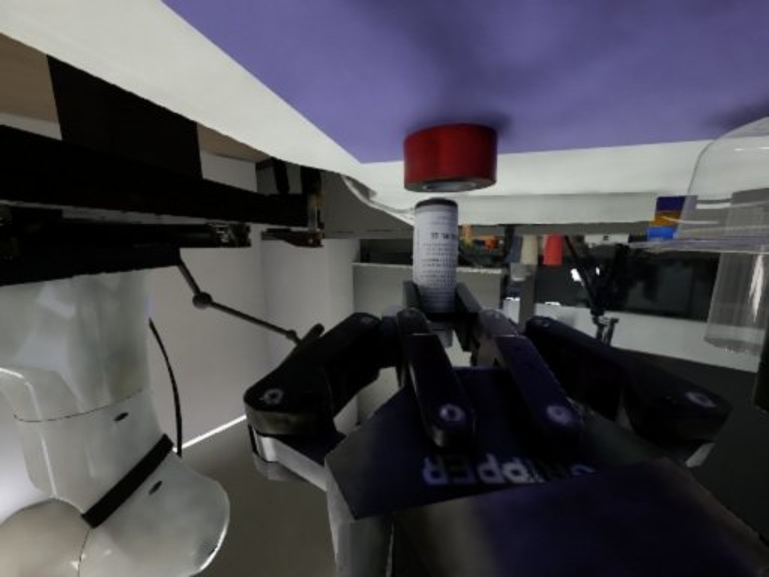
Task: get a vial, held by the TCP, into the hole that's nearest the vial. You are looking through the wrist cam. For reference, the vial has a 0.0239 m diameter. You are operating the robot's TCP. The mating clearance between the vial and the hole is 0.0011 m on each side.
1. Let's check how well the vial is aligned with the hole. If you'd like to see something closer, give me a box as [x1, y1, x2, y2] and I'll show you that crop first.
[350, 140, 580, 370]
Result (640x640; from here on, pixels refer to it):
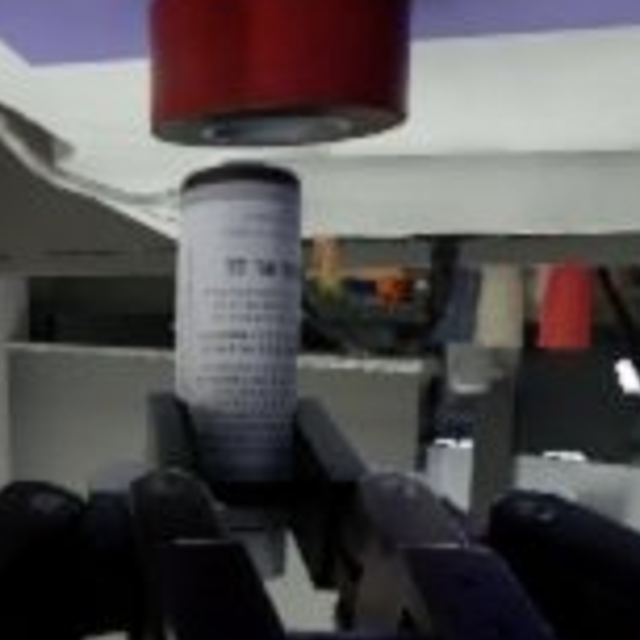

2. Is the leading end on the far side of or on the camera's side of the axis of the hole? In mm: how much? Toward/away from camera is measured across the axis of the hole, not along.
Can't tell exactly from this view: somewhere between 24 mm to the camera's side and 1 mm to the camera's side. I'd look again from closer, or from another side.

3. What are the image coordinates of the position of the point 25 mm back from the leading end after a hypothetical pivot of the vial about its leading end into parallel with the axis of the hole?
[238, 305]

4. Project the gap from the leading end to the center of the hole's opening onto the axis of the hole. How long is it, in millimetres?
10 mm

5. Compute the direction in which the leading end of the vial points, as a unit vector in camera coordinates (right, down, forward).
[0.02, -1.00, -0.01]

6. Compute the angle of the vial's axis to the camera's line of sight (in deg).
75

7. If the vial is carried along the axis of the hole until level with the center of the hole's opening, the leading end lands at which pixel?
[241, 123]

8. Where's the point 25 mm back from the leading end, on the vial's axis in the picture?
[237, 305]

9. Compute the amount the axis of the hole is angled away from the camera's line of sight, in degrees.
81

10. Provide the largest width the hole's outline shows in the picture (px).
133

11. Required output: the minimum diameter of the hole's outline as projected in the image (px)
20

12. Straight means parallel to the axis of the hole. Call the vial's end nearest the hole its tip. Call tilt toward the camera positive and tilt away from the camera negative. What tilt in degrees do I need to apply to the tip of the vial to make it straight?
+10°

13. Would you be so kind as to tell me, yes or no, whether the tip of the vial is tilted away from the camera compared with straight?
Yes

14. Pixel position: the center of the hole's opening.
[275, 131]

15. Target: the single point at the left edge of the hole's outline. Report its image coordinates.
[210, 134]
